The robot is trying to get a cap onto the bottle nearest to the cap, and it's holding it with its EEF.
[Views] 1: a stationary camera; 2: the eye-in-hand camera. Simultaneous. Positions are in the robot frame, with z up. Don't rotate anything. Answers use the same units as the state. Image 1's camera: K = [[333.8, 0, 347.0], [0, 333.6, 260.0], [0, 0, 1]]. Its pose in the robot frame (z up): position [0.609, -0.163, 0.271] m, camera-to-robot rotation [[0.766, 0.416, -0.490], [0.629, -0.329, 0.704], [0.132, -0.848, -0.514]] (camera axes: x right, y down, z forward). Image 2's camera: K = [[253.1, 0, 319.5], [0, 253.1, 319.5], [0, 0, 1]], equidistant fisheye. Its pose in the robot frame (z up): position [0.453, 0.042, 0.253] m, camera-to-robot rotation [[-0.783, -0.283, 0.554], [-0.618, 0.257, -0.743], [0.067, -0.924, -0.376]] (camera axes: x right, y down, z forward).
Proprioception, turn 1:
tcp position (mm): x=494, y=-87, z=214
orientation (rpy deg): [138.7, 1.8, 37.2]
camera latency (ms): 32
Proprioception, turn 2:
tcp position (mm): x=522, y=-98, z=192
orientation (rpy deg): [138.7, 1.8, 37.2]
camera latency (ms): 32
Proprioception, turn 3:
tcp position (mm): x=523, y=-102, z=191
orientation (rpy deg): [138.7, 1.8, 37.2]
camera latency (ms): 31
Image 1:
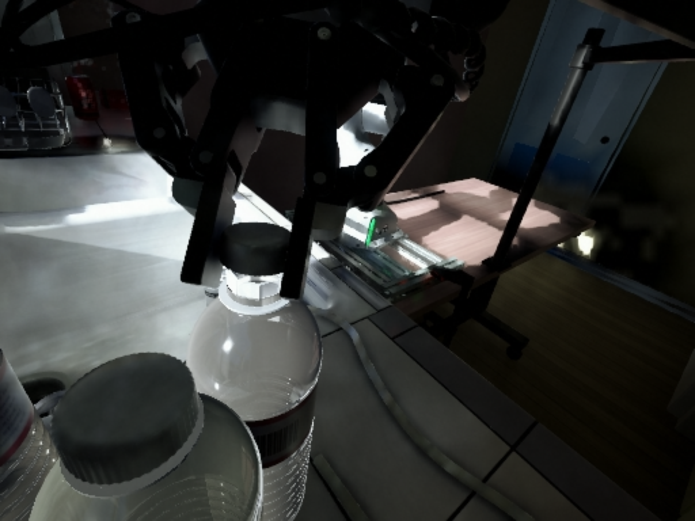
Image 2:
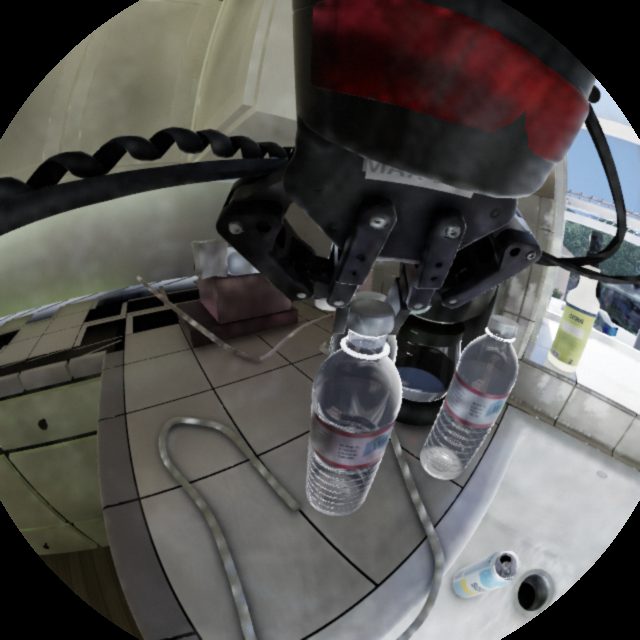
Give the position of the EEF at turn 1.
x=494, y=-87, z=214
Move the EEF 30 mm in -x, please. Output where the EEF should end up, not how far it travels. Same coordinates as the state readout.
x=493, y=-102, z=191
